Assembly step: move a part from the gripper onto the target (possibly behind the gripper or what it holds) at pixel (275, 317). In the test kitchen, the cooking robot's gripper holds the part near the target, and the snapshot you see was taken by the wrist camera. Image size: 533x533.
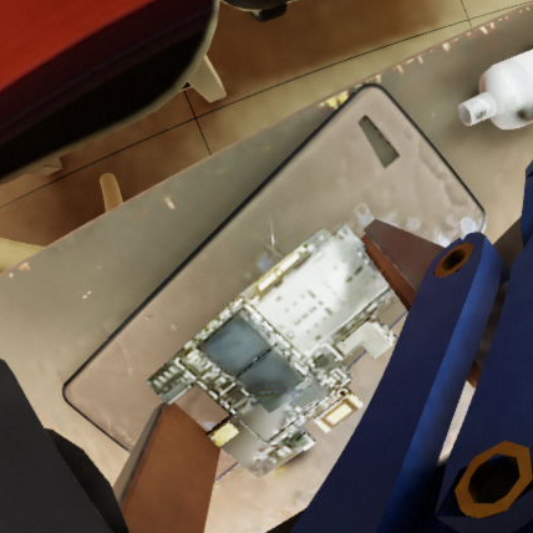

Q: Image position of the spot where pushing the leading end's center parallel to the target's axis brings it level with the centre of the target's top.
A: (271, 307)
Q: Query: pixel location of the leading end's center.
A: (293, 363)
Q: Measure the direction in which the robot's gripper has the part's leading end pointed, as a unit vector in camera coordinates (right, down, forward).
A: [0.01, -0.22, 0.98]
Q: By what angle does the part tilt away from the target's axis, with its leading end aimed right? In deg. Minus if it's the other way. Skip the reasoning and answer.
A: 6
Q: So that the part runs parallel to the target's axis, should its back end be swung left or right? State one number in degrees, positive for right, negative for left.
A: 6
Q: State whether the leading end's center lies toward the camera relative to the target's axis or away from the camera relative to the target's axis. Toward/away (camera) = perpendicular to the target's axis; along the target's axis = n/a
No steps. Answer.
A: Toward
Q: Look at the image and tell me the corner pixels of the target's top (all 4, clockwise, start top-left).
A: (373, 71), (494, 222), (194, 499), (51, 396)
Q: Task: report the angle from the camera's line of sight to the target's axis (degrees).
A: 24 degrees
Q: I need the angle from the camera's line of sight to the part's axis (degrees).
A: 30 degrees
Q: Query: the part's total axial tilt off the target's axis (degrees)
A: 6 degrees
